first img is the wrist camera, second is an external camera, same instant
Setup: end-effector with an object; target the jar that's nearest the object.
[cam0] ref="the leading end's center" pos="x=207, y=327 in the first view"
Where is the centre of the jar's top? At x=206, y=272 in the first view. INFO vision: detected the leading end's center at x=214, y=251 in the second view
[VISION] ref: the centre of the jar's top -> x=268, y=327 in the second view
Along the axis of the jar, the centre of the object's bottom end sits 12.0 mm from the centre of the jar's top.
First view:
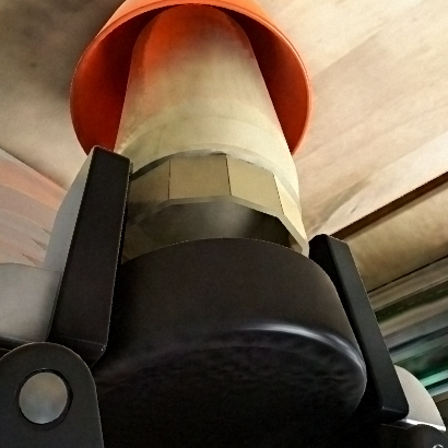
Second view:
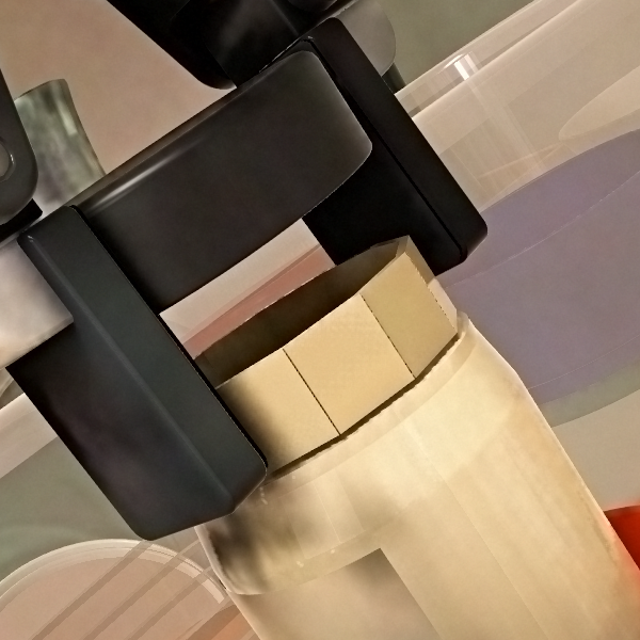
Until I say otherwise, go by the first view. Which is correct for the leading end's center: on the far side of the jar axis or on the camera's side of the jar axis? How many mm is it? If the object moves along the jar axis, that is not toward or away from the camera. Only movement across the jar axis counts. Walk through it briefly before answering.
The first view: leading end at x=207, y=327, jar at x=206, y=272
The second view: leading end at x=214, y=251, jar at x=268, y=327
Let g be the gap along the axis, d the offset away from the first view's camera, and s the offset to the right in the first view
s ≈ -0.3 mm
In the first view it looks 9.8 mm out along the axis: 0.79 g + 0.61 d = 9.8
In the second view it looks -0.4 mm across the axis (right is positive): -0.96 d - 0.29 s = -0.4
Solving: g = 12.0 mm, d = 0.5 mm
Answer: Far side, 0.5 mm
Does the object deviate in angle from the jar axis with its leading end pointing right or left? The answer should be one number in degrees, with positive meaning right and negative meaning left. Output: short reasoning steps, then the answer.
Leading end at x=207, y=327
10 mm back along its center line: x=213, y=383
If it were straight, that would be at x=209, y=384
The difference has a component of 3.2 px right
At about 6.05 px/mm, that's 3.2 / 6.05 = 0.5 mm
Its back end leans asin(0.5 / 10) = 3° that way, so its leading end points left
Answer: -3
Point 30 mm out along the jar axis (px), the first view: x=214, y=437
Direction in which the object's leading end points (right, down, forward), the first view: [-0.10, -0.57, 0.82]
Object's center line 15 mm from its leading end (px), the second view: x=148, y=154
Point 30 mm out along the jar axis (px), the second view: x=138, y=131
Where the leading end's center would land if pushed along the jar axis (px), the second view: x=265, y=328
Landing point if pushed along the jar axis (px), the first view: x=204, y=274
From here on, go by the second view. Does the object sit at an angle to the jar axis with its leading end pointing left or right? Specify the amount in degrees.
Right, 1°
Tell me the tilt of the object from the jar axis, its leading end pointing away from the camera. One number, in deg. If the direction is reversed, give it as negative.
+3
